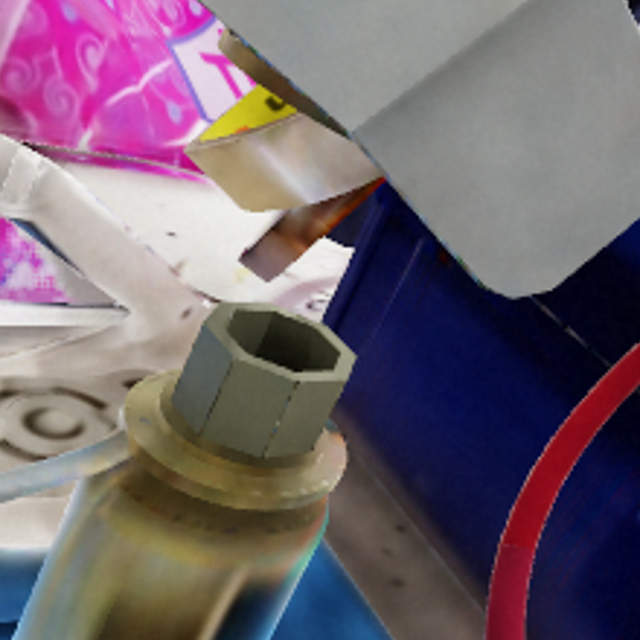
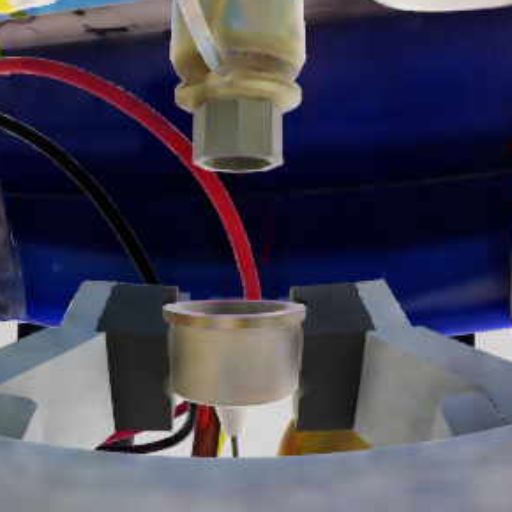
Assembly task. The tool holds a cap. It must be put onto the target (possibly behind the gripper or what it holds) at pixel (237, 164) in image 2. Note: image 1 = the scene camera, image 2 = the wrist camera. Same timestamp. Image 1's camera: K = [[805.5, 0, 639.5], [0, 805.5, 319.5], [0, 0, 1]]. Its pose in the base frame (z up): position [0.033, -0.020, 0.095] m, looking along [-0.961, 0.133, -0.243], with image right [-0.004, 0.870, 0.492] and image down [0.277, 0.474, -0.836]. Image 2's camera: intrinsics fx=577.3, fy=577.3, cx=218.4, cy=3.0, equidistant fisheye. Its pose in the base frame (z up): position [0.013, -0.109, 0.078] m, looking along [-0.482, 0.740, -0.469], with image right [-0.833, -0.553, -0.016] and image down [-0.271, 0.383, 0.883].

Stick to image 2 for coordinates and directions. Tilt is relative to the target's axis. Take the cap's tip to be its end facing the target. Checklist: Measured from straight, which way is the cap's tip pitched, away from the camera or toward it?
The tip is pitched 5° toward the camera.
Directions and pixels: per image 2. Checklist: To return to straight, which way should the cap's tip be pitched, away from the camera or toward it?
The tip should be pitched 5° away from the camera.
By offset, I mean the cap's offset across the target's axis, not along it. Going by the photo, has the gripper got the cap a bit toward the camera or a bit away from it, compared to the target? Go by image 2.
A bit toward the camera, 4 mm.
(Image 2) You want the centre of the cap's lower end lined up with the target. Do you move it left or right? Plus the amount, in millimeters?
0 mm
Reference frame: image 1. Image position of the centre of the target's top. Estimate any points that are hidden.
(284, 340)
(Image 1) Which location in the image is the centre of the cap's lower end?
(340, 111)
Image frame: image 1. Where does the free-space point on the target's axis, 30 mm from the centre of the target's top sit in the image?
(424, 39)
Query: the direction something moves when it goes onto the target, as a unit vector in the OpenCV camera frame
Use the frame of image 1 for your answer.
[-0.49, 0.84, 0.24]
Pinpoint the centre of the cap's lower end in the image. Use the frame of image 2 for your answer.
(234, 307)
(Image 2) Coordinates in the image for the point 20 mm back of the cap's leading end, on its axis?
(233, 438)
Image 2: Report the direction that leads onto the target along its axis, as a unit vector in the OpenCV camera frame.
[0.02, -0.88, 0.47]
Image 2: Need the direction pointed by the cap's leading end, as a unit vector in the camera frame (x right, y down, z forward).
[0.00, -0.92, 0.39]
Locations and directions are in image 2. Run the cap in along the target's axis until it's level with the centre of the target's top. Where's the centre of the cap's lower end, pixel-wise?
(235, 158)
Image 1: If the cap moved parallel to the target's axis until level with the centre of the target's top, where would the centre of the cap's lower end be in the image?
(241, 332)
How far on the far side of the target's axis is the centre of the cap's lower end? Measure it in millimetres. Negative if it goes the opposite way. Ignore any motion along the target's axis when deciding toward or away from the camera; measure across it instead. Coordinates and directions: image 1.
-2
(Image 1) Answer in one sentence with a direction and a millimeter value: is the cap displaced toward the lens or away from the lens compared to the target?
It is displaced 2 mm toward the lens.
